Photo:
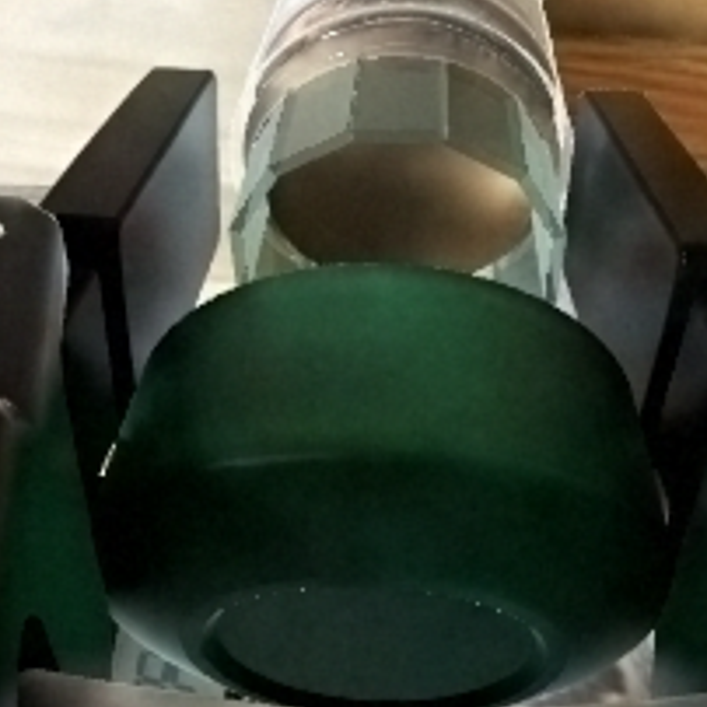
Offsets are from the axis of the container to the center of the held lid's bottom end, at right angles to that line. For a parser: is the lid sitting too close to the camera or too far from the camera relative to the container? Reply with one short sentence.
It is too close to the camera.
